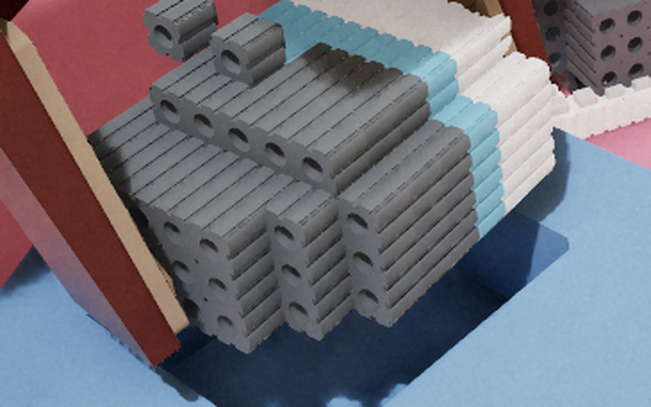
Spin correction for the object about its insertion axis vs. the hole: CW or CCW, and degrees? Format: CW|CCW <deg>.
CW 5.8
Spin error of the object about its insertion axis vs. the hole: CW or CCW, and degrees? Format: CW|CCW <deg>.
CCW 5.8
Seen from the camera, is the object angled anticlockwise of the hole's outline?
Yes
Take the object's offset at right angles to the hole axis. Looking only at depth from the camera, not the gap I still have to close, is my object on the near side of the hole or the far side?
It's on the far side.
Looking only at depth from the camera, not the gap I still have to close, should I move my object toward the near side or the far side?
Toward the near side.
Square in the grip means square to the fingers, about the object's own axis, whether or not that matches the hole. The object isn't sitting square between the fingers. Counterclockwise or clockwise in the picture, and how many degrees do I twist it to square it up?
Clockwise, 13.1°
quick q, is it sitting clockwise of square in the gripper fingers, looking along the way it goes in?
no
